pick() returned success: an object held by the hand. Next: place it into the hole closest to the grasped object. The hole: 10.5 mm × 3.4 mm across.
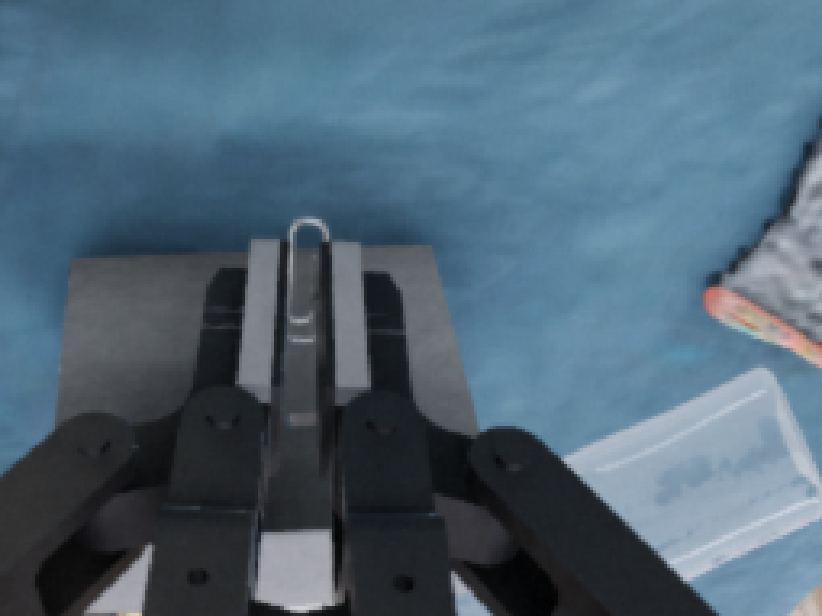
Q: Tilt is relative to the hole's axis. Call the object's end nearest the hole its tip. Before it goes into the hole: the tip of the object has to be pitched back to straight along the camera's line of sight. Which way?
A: Away from the lens
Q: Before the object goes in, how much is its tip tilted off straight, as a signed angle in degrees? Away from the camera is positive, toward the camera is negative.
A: -3°
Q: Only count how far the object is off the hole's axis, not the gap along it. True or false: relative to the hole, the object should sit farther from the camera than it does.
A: False
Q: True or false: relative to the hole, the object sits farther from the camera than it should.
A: True
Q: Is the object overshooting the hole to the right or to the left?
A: left
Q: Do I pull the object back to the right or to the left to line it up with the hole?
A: right
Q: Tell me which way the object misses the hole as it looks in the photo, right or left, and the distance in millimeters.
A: Left, 4 millimeters
